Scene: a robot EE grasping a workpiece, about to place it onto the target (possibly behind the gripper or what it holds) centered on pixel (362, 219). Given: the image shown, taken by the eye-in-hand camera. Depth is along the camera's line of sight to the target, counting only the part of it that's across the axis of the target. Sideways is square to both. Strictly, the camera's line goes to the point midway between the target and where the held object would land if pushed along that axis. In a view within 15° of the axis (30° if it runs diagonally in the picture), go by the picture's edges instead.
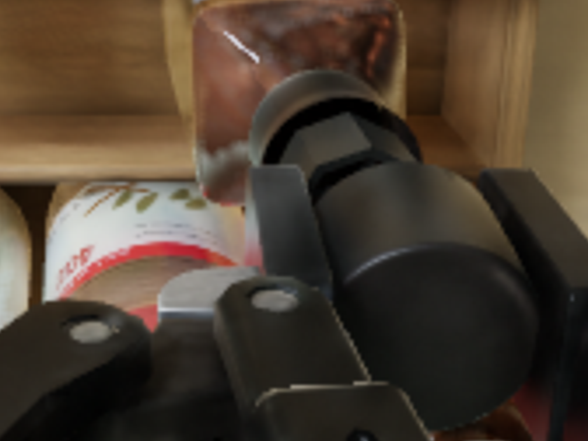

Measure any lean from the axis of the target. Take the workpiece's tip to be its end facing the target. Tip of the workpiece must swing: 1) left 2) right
1

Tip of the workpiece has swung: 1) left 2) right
2

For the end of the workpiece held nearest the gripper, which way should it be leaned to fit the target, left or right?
right

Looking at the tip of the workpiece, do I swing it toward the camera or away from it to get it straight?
Away

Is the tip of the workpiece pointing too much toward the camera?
Yes

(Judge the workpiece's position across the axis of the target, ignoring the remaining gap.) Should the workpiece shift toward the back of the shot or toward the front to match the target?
Toward the back

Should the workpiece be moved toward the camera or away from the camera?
away from the camera

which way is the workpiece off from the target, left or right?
right

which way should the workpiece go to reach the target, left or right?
left

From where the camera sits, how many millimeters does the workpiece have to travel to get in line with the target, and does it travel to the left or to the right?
1.9 mm, to the left
